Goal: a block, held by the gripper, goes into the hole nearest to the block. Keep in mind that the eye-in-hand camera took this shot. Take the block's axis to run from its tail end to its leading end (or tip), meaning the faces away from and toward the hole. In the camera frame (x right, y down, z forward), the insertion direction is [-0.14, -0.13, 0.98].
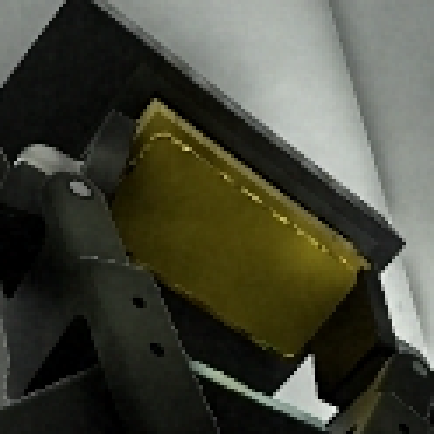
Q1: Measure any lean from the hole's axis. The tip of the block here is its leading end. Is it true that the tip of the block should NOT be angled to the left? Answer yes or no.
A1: yes
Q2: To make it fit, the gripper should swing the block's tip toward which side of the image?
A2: Right
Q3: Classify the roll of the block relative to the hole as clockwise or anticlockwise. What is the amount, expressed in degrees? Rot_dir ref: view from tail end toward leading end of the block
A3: 0°
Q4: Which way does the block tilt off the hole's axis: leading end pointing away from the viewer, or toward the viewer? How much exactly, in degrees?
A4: Away, 1°
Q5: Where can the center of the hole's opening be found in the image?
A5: (217,217)
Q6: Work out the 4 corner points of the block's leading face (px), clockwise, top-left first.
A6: (155,97), (349,241), (276,332), (78,198)
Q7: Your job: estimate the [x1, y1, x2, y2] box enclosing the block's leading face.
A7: [78, 97, 349, 332]
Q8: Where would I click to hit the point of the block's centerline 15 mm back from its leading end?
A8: (225,241)
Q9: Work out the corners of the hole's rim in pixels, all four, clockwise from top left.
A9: (155,90), (351,238), (274,329), (77,191)
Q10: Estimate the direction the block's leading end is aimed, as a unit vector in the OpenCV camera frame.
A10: [-0.20, -0.10, 0.97]
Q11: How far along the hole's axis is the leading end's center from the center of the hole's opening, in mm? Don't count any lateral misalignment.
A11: Can't tell exactly at this size: about 0 to 7 mm. A closer look would help.
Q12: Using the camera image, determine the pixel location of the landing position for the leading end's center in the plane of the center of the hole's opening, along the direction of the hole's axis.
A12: (217,217)
